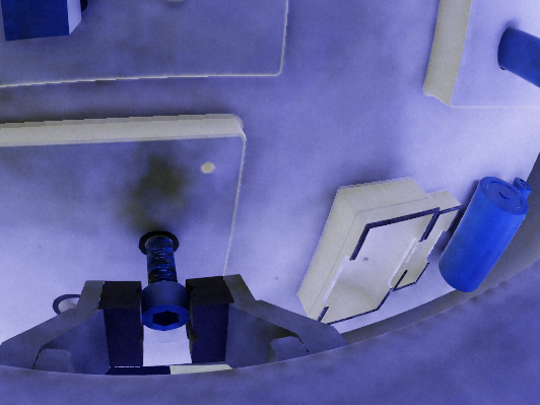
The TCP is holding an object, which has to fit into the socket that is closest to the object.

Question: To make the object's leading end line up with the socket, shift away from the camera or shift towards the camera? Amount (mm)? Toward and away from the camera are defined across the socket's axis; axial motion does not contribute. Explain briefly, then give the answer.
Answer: Leading end at (159, 244), socket at (158, 244)
Gap along the axis ≈ 1.6 mm
Pushed straight in, it lands at (158, 240)
Its miss has a component of 3.8 px towards the camera
Scale that way ≈ 2.13 px/mm
Offset = 3.8 / 2.13 = 1.8 mm
=> 1.8 mm away
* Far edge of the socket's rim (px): (159, 253)
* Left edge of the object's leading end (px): (145, 245)
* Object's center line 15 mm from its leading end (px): (162, 280)
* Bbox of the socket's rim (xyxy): [145, 235, 172, 253]
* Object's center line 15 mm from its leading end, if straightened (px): (162, 282)
